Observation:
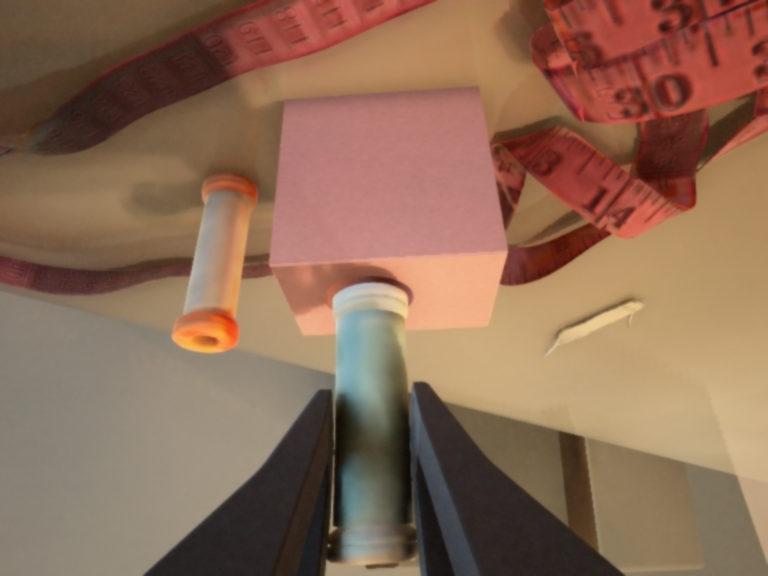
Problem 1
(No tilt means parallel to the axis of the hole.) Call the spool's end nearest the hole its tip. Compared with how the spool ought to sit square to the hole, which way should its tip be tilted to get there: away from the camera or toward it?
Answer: Away from the camera

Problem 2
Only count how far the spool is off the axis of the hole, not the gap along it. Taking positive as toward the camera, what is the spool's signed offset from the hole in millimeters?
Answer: +9.0 mm

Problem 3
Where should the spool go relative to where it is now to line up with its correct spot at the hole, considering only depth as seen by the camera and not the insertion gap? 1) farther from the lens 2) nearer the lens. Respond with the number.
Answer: 1

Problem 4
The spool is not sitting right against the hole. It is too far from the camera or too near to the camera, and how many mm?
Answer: Too near to the camera, by 9.0 mm.
